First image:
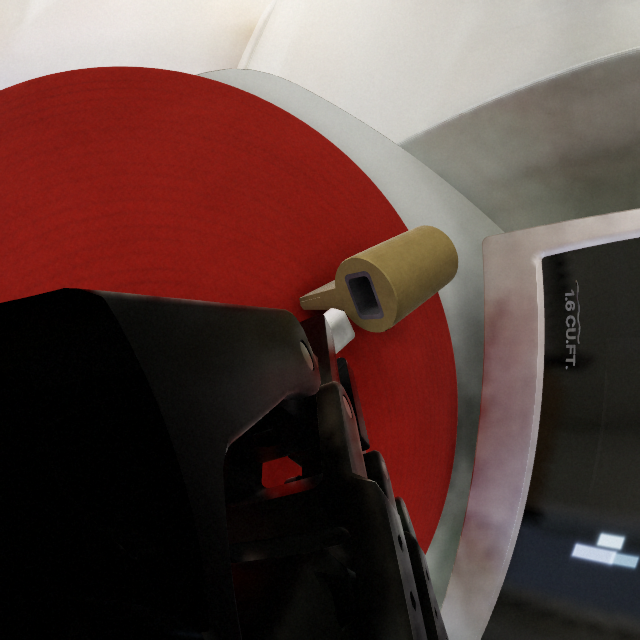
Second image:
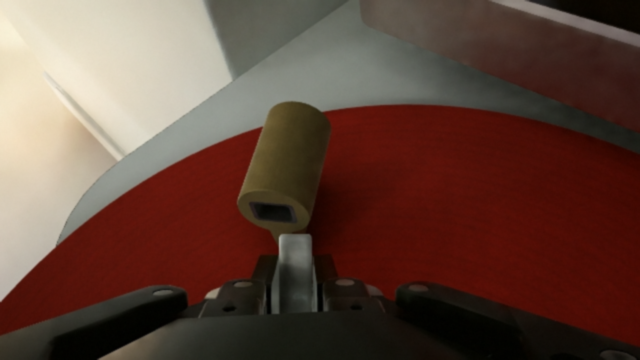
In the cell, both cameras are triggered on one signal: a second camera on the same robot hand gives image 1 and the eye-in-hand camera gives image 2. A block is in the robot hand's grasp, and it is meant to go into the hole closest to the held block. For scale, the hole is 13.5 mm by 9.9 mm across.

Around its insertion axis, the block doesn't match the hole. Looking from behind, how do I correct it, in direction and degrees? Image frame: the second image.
Counter-clockwise by 11.0°

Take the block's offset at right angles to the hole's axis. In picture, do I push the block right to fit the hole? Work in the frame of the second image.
No

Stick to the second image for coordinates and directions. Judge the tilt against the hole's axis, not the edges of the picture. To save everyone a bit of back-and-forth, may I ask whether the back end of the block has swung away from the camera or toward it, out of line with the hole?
Away

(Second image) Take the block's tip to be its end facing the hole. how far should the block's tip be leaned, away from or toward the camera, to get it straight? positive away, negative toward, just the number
+4.6°

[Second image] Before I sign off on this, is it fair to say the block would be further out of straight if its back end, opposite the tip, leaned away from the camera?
Yes

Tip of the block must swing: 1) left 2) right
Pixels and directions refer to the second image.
2

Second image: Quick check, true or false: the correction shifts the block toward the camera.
True
